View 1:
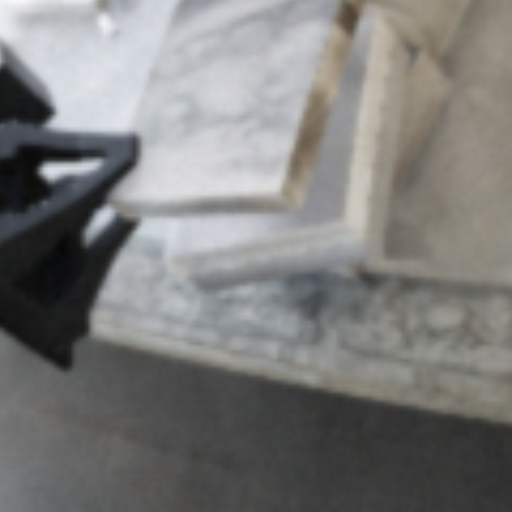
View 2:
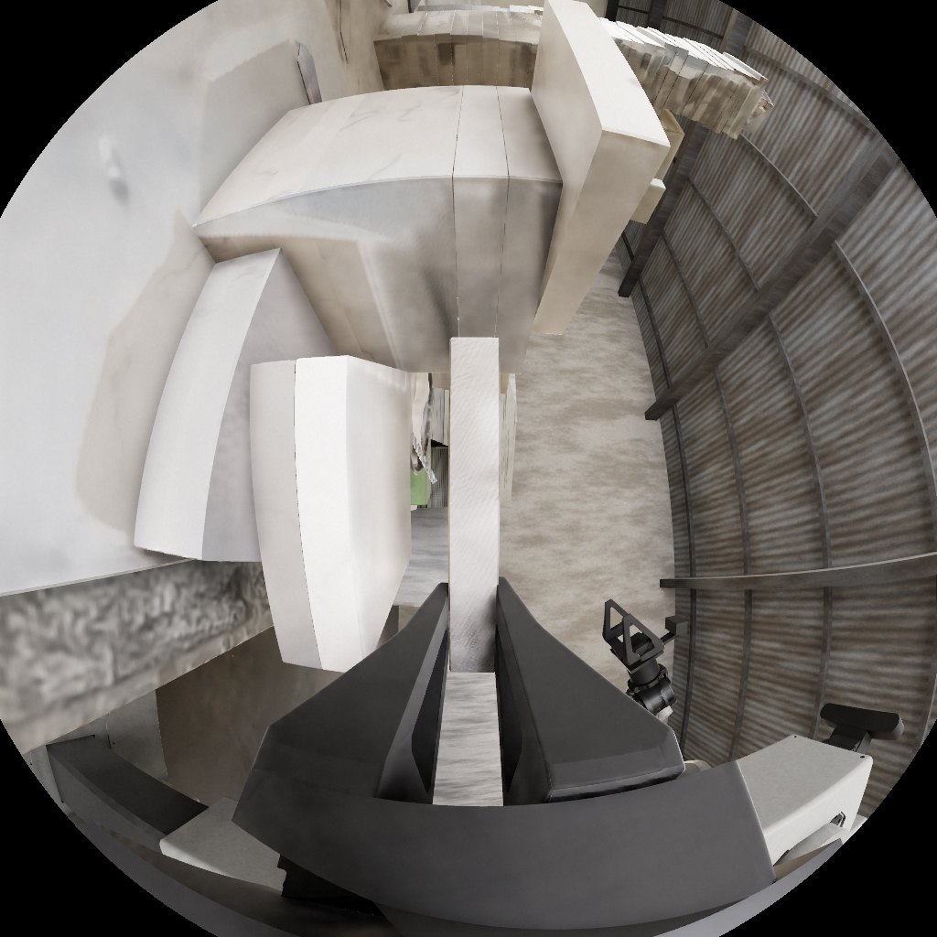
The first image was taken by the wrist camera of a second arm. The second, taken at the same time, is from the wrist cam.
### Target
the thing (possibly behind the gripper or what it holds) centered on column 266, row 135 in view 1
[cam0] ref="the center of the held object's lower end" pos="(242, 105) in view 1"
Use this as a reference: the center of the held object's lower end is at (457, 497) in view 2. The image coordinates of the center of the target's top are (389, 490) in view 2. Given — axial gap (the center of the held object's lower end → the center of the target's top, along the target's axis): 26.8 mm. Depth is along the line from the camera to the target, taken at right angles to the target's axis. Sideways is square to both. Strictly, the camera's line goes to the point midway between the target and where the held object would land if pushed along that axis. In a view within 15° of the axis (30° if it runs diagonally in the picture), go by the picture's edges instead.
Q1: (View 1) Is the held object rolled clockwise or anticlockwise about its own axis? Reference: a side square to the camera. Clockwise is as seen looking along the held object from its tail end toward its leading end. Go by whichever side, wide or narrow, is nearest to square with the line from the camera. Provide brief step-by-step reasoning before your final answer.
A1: Across its leading end, its midline runs from (207, 216) to (278, 3)
Square to the camera, that would run from (167, 200) to (320, 13)
So it's rolled about 33° anticlockwise
So: anticlockwise

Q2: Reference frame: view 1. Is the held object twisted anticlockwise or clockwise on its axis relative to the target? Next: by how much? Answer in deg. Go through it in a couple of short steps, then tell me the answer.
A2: Across its leading end, its midline runs from (207, 216) to (278, 3)
Matched to the target, that would run from (222, 214) to (264, 7)
So it's rolled about 10° clockwise
So: clockwise, 10 degrees

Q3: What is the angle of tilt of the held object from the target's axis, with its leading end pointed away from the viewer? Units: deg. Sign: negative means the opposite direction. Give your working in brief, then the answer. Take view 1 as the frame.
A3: If it were straight, the held object would be seen about 52° from end-on
It's seen about 53° from end-on
Its tail end leans 53 - 52 = 1° away from the viewer, so its leading end points toward the viewer
So: -1

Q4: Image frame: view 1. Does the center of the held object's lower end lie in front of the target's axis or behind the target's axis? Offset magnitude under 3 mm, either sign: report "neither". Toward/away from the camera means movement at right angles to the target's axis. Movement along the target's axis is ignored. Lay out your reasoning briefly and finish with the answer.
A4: View 1: leading end at (242, 105), target at (266, 135)
View 2: leading end at (457, 497), target at (389, 490)
Let g be the gap along the axis, d the offset away from view 1's camera, and s the offset downward in view 1
s ≈ -1.9 mm
In view 1 it looks 15.5 mm out along the axis: 0.77 g + 0.64 d = 15.5
In view 2 it looks 27.9 mm out along the axis: 0.97 g - 0.2 d - 0.11 s = 27.9
Solving: g = 26.9 mm, d = -8.1 mm
So: in front
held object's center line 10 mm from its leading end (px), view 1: (229, 91)
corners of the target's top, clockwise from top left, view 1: (200, 63), (377, 13), (348, 218), (162, 261)
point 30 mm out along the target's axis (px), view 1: (227, 96)
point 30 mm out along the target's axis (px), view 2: (465, 492)
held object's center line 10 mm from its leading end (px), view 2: (482, 497)
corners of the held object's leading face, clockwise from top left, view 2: (449, 336), (463, 398), (462, 575), (449, 672)
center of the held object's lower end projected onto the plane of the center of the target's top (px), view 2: (393, 495)
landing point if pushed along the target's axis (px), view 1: (278, 140)

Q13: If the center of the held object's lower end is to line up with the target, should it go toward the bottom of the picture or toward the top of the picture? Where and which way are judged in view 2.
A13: up

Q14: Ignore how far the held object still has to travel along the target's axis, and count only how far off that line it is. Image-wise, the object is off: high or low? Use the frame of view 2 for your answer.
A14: Low
